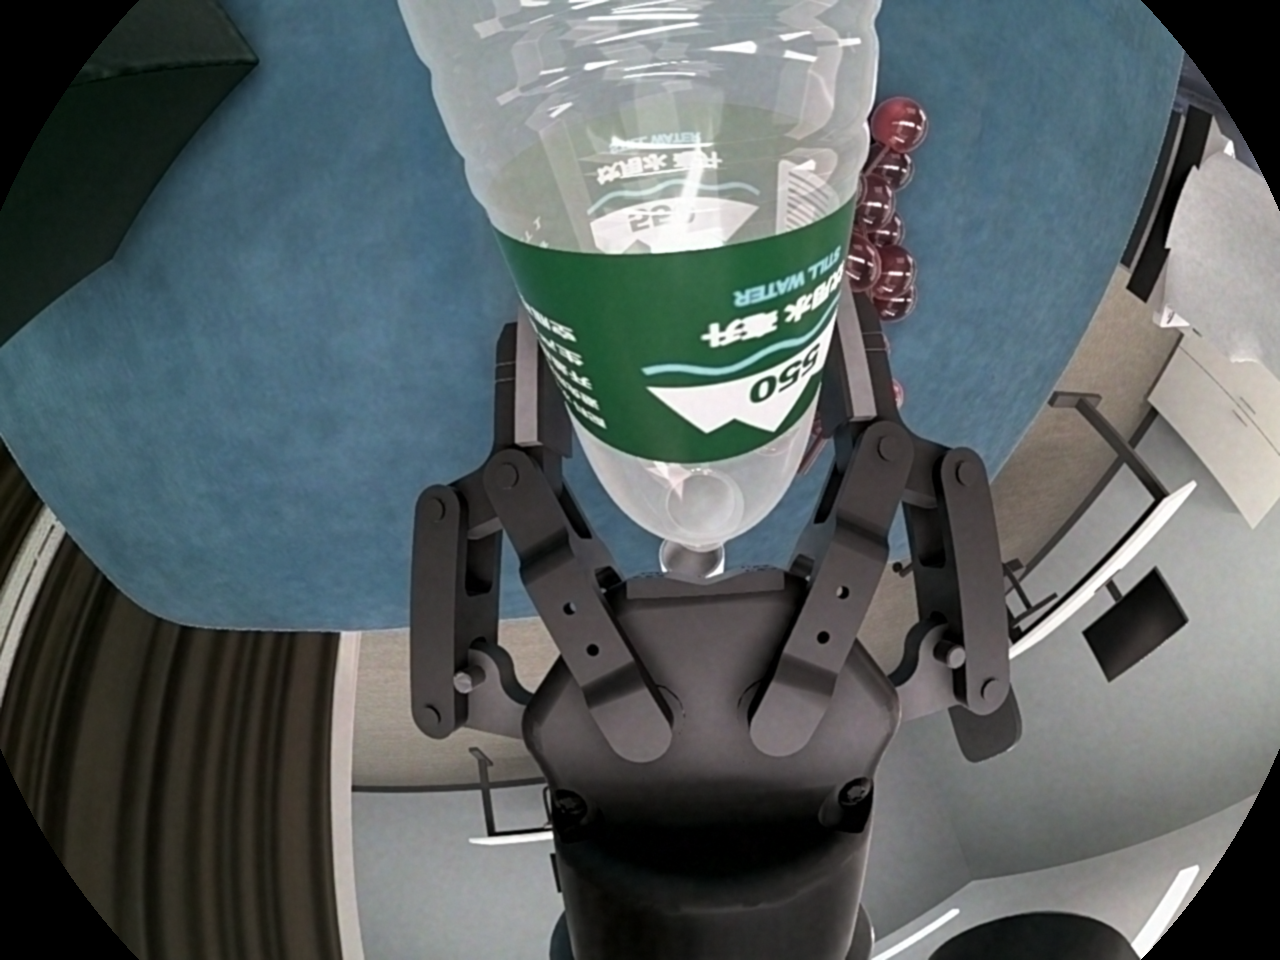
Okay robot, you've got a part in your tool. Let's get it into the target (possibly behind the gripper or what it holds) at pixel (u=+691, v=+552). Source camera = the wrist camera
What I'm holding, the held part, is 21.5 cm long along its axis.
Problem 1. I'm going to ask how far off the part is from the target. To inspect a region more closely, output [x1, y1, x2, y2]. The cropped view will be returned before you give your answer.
[520, 320, 920, 720]
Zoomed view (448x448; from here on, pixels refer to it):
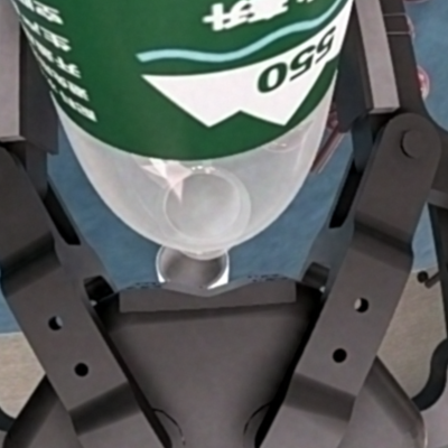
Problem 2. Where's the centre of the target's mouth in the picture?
[192, 260]
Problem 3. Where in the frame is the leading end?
[204, 227]
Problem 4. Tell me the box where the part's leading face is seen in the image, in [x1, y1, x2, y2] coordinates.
[169, 196, 238, 259]
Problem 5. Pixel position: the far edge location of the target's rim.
[190, 234]
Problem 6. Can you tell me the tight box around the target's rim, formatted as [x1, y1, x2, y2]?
[160, 234, 223, 288]
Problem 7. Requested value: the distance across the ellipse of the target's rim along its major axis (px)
63 px
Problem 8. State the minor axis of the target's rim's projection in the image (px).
52 px
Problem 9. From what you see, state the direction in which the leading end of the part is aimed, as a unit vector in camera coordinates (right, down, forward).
[0.14, 0.48, 0.87]
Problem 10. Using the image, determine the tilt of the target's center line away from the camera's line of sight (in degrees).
32 deg
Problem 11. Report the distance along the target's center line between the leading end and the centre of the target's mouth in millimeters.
35.5 mm
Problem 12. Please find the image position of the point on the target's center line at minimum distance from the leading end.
[187, 211]
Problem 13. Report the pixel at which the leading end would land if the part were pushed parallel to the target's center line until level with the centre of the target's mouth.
[206, 275]
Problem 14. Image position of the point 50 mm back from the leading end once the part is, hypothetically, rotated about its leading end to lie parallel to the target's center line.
[198, 130]
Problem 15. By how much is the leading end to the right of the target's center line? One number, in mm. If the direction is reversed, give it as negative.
5.8
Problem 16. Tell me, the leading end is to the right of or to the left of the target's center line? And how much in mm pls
Right, 5.8 mm
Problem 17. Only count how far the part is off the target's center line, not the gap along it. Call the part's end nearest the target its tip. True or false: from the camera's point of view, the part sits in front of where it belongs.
True
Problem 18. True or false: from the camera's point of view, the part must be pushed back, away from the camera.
True
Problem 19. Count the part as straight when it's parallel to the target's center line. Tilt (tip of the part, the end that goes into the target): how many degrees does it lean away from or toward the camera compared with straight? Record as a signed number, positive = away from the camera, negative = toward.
12°
